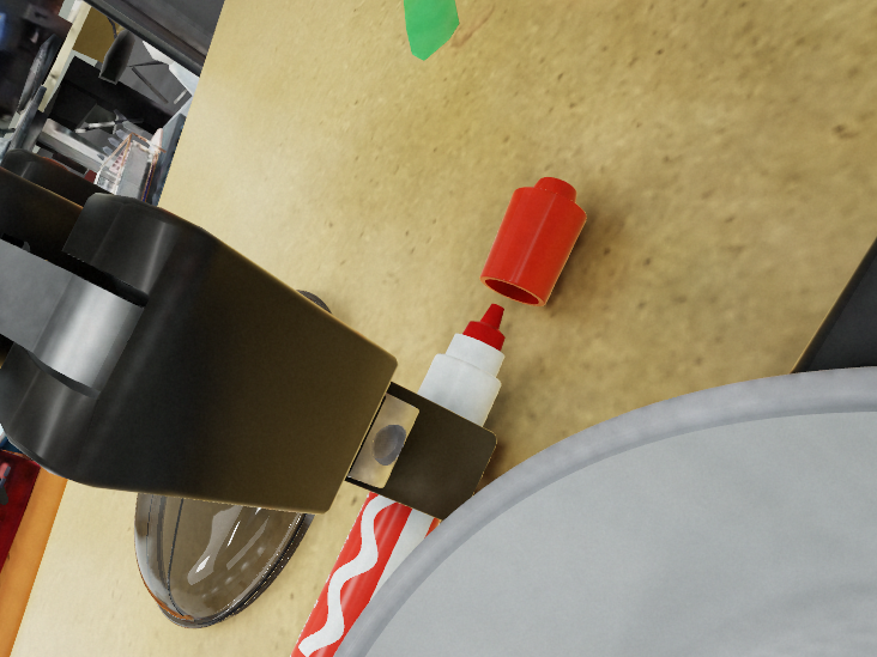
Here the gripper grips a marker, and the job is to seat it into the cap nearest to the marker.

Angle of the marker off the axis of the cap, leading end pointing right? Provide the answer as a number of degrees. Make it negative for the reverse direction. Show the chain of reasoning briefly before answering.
Leading end at (498, 306)
50 mm back along its center line: (405, 504)
If it were straight, that would be at (409, 506)
The difference has a component of 4.6 px left
At about 4.5 px/mm, that's 4.6 / 4.5 = 1.0 mm
Its tail end leans asin(1.0 / 50) = 1° that way, so its leading end points right
So: 1
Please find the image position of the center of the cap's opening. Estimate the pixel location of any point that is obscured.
(511, 291)
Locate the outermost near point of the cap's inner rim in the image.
(514, 285)
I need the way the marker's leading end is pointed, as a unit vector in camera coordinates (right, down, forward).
[0.43, -0.90, 0.08]
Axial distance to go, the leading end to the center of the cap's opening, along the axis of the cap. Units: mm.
4.8 mm
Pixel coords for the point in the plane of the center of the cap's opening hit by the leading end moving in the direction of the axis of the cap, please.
(506, 287)
